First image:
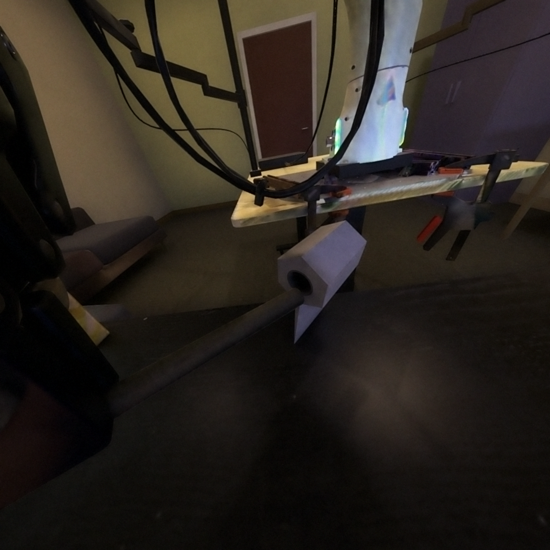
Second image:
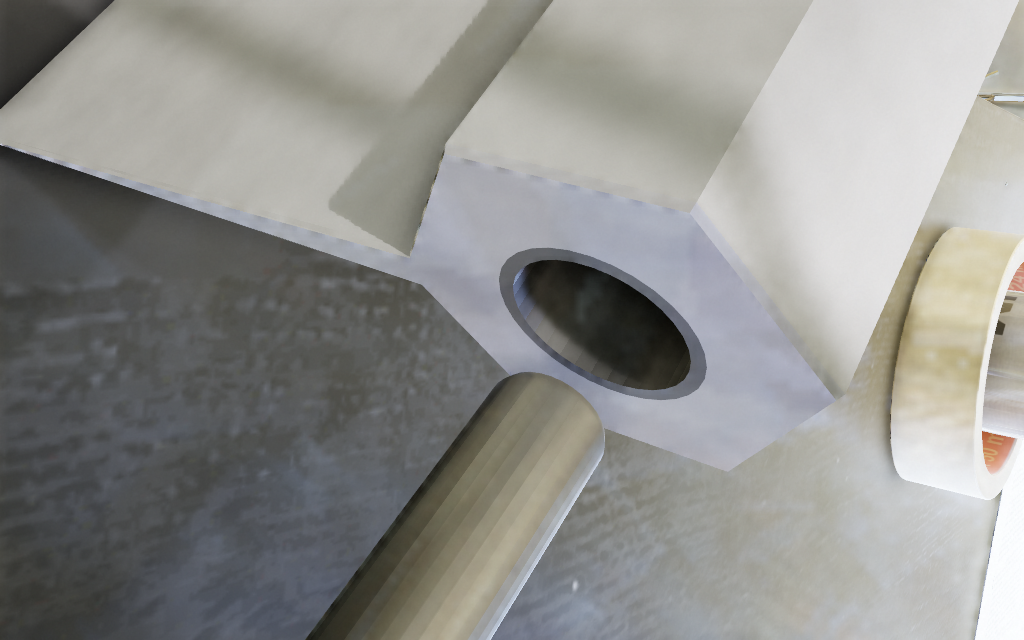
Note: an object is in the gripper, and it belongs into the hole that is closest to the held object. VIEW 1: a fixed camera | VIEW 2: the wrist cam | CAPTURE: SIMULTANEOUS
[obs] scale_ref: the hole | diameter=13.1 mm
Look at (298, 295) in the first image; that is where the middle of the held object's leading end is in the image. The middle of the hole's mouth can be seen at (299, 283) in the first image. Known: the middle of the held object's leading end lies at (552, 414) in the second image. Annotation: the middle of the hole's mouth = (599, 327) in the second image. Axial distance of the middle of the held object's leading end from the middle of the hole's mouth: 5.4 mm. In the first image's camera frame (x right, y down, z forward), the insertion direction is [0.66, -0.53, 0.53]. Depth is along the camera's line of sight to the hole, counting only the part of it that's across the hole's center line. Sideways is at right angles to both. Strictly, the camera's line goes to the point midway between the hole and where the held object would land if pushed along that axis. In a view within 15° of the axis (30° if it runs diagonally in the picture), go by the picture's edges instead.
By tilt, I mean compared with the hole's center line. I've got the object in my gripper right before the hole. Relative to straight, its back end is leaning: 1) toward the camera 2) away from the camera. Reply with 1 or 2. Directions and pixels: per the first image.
2
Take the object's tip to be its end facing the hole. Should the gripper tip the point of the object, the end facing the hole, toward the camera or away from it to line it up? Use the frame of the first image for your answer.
Away from it
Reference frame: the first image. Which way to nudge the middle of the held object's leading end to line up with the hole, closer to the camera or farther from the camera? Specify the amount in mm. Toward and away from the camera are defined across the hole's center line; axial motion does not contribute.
0.2 mm farther
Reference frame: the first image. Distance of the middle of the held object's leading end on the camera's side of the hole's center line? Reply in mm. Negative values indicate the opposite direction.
0.2
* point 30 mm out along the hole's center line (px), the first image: (254, 325)
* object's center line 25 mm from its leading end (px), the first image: (251, 322)
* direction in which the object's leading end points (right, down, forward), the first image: [0.82, -0.38, 0.44]
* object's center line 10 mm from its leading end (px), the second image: (480, 522)
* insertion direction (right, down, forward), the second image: [0.48, -0.75, 0.45]
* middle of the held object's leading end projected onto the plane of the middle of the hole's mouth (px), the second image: (589, 353)
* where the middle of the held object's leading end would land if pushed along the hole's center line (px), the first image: (305, 288)
